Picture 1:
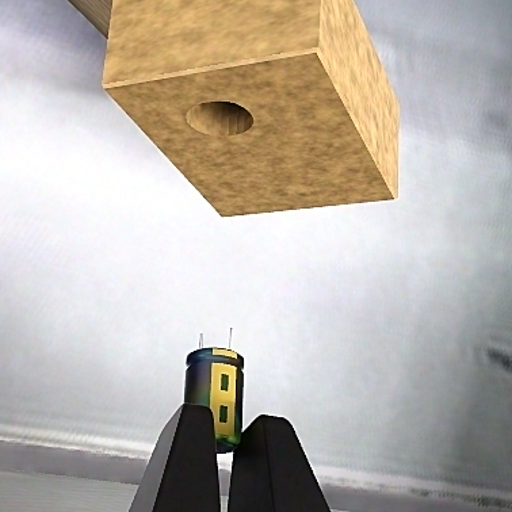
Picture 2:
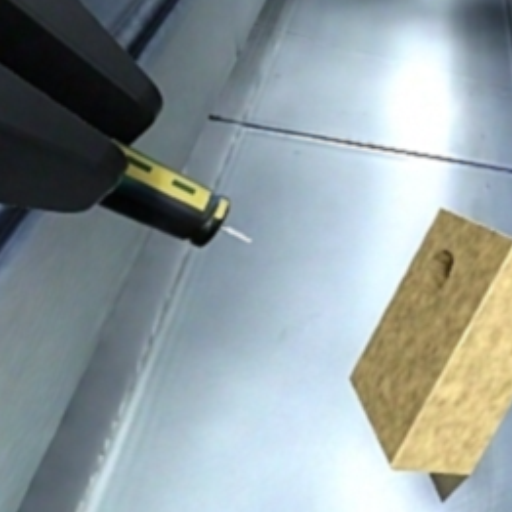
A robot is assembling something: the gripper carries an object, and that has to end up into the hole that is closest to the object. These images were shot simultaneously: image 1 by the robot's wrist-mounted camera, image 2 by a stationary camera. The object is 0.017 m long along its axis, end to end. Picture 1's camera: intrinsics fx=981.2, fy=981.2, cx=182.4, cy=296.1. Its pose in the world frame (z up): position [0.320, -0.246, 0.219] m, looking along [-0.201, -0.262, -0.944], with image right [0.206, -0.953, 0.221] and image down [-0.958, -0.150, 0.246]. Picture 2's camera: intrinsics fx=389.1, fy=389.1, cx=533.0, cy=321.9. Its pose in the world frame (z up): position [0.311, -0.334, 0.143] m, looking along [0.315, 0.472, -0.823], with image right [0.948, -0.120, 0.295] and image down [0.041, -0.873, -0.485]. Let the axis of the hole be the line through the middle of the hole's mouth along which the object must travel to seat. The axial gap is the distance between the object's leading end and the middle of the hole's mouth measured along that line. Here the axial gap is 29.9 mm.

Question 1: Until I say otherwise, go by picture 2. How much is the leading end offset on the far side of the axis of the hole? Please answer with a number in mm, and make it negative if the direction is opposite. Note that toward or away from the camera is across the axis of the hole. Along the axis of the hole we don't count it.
2.8
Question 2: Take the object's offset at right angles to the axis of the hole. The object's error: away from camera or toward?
Away from the camera.
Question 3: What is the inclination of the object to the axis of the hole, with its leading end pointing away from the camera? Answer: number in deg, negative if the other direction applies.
5
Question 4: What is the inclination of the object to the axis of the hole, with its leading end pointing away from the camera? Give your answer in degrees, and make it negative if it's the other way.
5
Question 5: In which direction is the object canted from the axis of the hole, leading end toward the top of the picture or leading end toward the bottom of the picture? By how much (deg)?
down, 4°
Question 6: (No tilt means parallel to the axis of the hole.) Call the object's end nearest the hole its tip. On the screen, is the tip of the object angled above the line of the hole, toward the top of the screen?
No
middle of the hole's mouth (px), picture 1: [220, 119]
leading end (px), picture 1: [216, 330]
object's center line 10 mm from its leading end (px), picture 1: [213, 395]
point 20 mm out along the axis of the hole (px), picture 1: [209, 244]
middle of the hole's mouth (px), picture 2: [437, 272]
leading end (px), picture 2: [248, 239]
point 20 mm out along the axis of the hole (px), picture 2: [339, 224]
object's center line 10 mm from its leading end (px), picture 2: [166, 200]
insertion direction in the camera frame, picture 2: [0.65, 0.32, 0.69]
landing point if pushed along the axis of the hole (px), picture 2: [414, 305]
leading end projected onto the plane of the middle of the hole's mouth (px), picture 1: [231, 147]
